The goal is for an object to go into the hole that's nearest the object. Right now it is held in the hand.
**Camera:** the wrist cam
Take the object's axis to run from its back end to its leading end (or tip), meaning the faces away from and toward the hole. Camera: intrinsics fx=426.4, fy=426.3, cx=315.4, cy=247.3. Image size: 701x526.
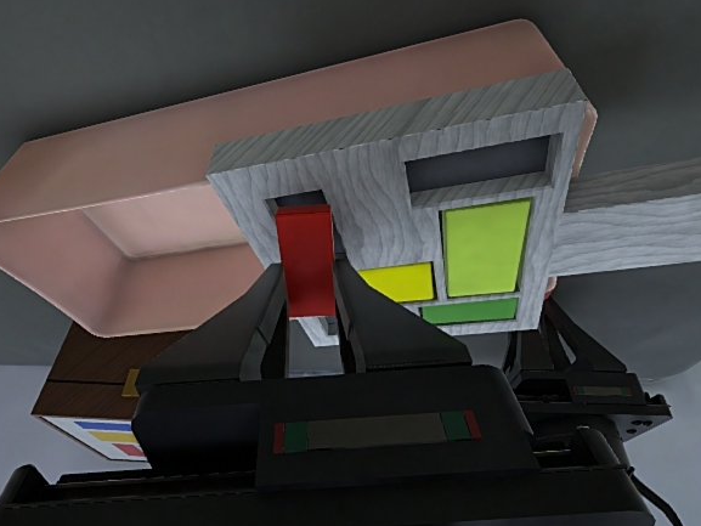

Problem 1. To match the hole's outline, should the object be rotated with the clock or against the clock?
against
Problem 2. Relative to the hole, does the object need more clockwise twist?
No.
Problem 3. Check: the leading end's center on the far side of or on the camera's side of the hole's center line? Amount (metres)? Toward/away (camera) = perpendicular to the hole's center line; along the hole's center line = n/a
0.0002 m to the camera's side
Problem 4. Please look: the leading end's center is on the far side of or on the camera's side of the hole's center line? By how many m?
0.0002 m to the camera's side
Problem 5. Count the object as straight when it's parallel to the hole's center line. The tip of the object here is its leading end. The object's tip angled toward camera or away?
away
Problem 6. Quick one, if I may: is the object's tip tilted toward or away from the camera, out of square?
Away
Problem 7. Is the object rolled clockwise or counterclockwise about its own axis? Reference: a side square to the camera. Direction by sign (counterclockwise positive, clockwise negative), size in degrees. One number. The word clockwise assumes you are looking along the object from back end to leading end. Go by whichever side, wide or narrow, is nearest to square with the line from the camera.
+10
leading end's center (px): (309, 258)
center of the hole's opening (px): (311, 236)
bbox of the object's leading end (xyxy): [276, 203, 337, 306]
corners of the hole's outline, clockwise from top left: (262, 200), (322, 189), (351, 267), (302, 273)
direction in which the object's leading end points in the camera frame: [0.04, -0.47, 0.88]
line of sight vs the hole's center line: 50°
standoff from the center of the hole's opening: 0.0109 m
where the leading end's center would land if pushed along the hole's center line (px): (310, 236)
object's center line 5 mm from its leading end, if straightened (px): (308, 269)
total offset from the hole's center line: 0.0002 m
